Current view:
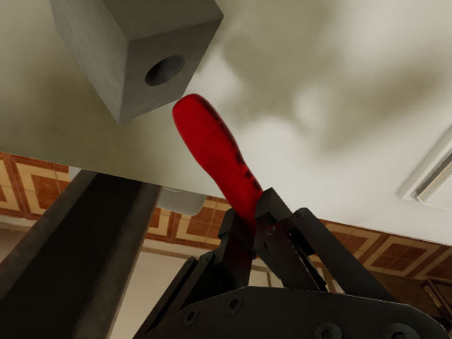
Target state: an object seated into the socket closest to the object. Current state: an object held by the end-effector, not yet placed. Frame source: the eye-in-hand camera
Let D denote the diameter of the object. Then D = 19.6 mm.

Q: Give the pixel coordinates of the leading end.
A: [183, 99]

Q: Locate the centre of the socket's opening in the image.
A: [165, 71]

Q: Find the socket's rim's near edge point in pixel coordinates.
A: [159, 61]

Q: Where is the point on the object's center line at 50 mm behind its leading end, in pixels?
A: [246, 196]

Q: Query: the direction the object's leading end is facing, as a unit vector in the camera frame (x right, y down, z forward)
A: [-0.55, -0.84, -0.05]

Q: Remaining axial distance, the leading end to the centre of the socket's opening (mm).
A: 15.2 mm

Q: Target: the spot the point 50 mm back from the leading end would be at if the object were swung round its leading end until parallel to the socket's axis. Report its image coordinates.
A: [246, 196]

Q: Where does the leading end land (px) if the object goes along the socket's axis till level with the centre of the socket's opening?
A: [163, 69]

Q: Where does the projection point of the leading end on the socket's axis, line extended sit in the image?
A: [184, 100]

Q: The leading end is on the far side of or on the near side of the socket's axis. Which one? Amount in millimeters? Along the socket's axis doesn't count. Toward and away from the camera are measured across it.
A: Near side, 2.7 mm
